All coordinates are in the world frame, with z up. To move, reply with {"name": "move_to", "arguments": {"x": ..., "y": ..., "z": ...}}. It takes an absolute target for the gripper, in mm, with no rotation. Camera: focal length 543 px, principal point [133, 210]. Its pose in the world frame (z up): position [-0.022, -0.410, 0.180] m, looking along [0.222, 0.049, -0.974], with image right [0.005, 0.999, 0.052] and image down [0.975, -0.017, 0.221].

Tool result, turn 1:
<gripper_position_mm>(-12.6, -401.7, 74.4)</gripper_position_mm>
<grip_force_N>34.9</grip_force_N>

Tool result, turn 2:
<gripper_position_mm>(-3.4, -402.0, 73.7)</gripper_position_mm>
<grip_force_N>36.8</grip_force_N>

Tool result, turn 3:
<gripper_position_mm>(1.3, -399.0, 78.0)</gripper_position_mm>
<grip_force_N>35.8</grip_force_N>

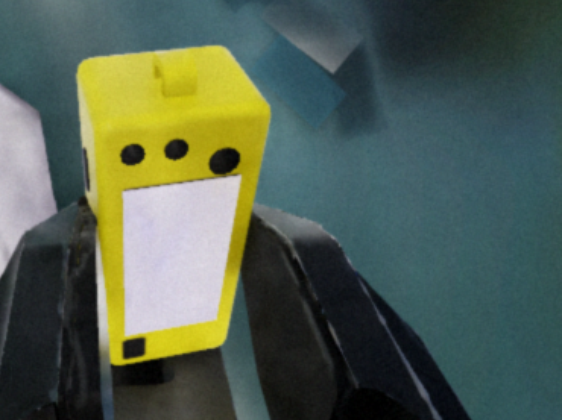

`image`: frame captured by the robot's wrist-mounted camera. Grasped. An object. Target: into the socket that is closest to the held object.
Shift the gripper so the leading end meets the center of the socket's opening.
{"name": "move_to", "arguments": {"x": 8.8, "y": -409.8, "z": 73.8}}
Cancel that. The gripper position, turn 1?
(-12.6, -401.7, 74.4)
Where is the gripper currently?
(1.3, -399.0, 78.0)
